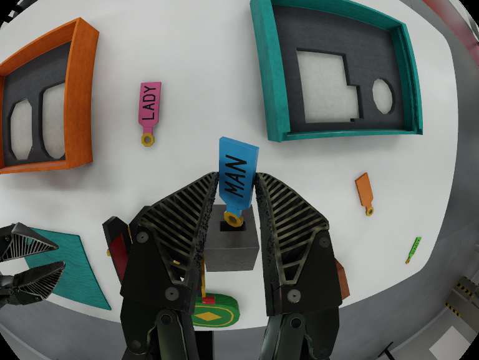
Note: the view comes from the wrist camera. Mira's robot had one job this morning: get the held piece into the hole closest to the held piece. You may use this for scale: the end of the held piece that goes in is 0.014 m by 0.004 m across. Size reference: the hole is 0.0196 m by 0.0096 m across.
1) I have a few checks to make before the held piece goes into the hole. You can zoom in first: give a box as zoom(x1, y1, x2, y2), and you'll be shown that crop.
zoom(190, 170, 290, 270)
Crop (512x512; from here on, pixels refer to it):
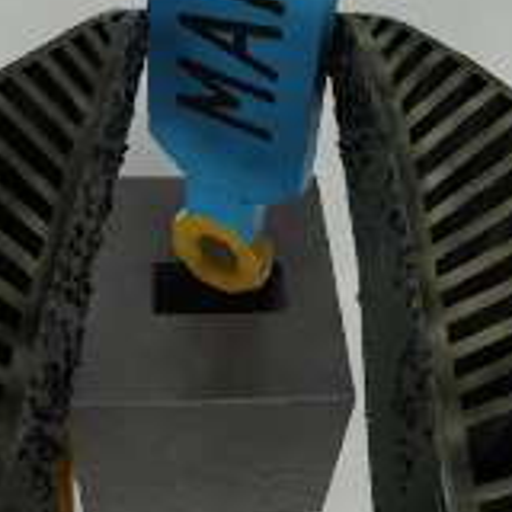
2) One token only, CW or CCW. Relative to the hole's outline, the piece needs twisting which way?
CCW
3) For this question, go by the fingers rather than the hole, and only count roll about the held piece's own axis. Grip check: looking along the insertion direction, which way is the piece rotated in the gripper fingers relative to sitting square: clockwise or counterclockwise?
Clockwise
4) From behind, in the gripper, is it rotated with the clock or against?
with
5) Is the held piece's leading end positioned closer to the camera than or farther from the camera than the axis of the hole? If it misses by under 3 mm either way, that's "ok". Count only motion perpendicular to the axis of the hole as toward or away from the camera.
ok
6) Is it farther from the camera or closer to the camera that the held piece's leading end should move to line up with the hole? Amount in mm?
0.6 mm closer
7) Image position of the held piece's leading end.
(219, 278)
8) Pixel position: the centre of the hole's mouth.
(217, 287)
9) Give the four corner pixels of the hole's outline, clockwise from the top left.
(149, 262), (280, 260), (287, 312), (150, 315)
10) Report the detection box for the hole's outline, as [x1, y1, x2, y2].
[149, 260, 287, 315]
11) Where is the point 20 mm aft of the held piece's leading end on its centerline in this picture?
(226, 183)
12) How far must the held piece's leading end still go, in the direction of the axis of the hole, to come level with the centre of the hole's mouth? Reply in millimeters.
1.5 mm
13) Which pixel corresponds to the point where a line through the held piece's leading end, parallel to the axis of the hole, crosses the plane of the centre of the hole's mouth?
(219, 284)
